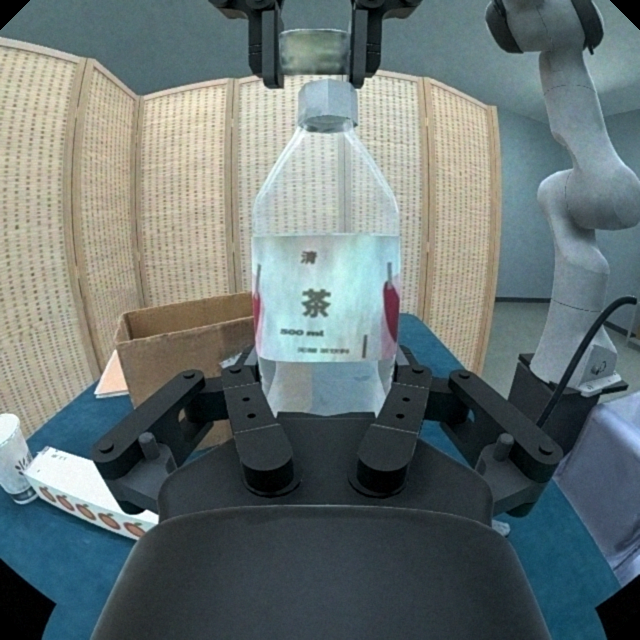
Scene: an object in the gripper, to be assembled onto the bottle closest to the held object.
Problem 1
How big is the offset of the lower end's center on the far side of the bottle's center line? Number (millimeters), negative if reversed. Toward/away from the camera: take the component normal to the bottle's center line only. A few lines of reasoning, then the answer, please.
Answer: Lower end at (314, 73), bottle at (327, 91)
Gap along the axis ≈ 10.2 mm
Pushed straight on, it lands at (314, 91)
Its miss has a component of 0.3 px towards the camera
Scale that way ≈ 0.9 px/mm
Offset = 0.3 / 0.9 = 0.3 mm
Final answer: -0.3

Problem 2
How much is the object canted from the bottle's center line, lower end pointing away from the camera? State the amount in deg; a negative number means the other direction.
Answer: 33

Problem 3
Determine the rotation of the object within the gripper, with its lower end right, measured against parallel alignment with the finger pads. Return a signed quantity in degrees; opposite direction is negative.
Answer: 0

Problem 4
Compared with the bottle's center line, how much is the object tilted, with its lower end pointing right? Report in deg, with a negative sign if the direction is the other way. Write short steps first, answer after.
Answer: Lower end at (314, 73)
20 mm back along its center line: (314, 34)
If it were straight, that would be at (314, 41)
The difference has a component of 0.8 px right
At about 2.2 px/mm, that's 0.8 / 2.2 = 0.4 mm
Its top leans asin(0.4 / 20) = 1° that way, so its lower end points left
Final answer: -1
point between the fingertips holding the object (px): (314, 72)
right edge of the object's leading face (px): (350, 74)
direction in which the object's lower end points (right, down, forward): [-0.01, 0.63, 0.78]
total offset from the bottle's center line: 5.9 mm
